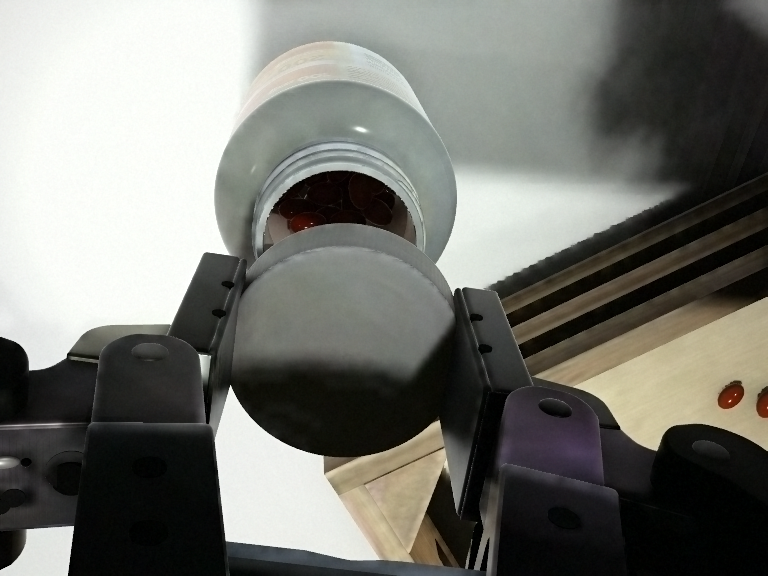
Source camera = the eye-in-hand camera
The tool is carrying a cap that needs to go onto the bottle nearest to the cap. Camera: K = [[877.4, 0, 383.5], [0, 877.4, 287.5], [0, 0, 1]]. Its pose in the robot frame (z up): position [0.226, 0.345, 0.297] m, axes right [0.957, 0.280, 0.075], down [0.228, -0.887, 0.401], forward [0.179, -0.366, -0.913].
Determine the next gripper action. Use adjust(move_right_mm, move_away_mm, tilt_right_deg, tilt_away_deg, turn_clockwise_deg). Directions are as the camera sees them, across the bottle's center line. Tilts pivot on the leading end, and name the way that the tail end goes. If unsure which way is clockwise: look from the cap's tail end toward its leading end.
adjust(0.3, -5.4, 3, 1, 0)
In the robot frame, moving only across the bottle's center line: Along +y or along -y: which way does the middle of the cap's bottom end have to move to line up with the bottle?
+y
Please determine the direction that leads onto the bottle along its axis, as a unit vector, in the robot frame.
[0.00, 0.00, -1.00]
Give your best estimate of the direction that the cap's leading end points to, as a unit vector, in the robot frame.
[0.06, 0.01, -1.00]
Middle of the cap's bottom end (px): (345, 329)
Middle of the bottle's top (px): (340, 244)
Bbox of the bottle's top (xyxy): [255, 162, 423, 320]
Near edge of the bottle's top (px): (333, 161)
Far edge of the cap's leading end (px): (352, 426)
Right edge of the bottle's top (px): (425, 238)
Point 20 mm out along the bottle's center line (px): (343, 283)
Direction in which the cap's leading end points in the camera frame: [-0.02, -0.40, 0.92]
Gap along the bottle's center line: 28.1 mm
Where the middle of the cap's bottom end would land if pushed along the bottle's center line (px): (340, 269)
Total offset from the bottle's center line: 5.4 mm
